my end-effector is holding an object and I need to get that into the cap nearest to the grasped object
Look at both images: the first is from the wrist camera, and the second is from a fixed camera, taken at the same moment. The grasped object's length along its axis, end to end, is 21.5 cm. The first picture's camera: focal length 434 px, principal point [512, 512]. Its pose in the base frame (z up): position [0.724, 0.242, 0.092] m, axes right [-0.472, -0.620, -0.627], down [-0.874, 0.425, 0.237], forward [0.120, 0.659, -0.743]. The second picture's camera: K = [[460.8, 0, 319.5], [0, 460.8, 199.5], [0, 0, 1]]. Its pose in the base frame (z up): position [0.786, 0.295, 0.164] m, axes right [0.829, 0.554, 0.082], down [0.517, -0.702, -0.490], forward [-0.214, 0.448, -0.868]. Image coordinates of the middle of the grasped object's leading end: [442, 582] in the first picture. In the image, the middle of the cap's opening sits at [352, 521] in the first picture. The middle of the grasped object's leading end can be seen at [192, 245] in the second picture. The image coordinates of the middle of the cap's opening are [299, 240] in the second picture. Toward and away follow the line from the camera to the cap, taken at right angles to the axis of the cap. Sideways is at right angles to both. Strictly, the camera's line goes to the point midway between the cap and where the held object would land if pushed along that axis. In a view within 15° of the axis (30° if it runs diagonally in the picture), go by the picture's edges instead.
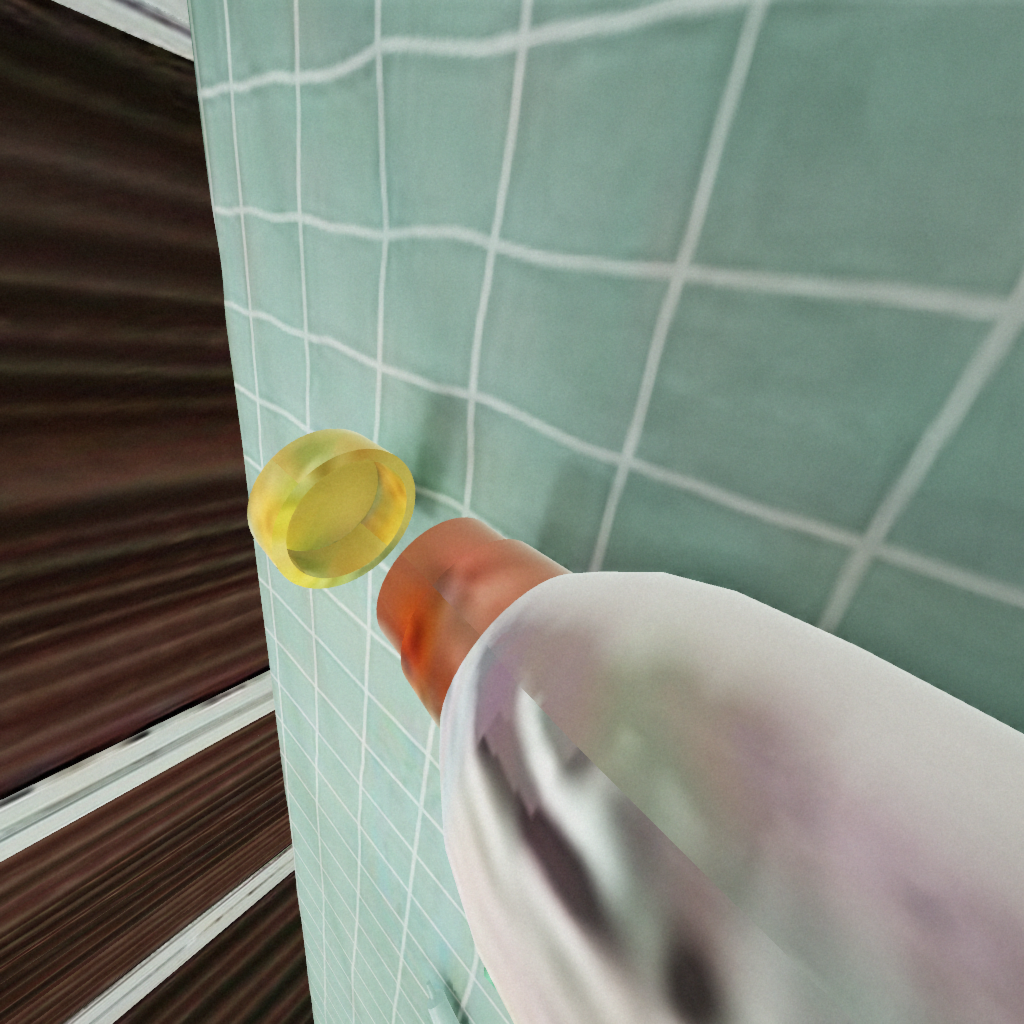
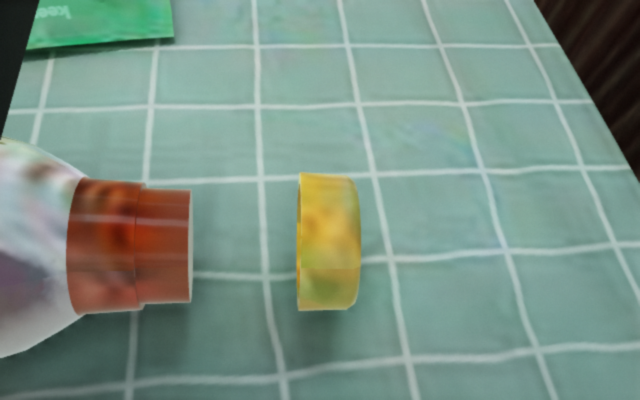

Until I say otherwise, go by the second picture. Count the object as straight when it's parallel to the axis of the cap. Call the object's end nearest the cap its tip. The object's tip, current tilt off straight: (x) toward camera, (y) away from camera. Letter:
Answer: y

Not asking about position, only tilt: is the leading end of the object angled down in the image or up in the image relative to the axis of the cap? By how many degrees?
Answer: 1.2 degrees up

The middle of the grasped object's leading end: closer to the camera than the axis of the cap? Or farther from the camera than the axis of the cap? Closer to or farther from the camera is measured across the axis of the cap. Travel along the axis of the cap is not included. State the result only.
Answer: farther

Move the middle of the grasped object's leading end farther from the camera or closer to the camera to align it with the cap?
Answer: closer

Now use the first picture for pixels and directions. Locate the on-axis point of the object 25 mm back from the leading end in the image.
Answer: [512, 646]

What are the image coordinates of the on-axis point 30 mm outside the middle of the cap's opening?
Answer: [423, 581]

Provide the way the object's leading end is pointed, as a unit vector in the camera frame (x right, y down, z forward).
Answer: [-0.67, -0.42, 0.62]

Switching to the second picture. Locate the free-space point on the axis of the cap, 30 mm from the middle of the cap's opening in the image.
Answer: [201, 240]

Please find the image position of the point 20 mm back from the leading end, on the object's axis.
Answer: [122, 246]

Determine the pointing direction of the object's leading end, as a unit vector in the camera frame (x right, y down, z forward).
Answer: [0.97, 0.01, 0.25]

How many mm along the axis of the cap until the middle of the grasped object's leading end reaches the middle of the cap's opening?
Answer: 33.1 mm

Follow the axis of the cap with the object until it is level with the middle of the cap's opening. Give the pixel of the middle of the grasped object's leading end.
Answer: [298, 245]

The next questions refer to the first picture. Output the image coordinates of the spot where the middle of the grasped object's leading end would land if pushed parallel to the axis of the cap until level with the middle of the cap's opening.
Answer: [362, 517]

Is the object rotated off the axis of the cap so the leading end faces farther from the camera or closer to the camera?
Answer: farther

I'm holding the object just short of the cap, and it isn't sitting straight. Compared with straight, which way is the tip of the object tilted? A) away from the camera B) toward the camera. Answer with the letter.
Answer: A
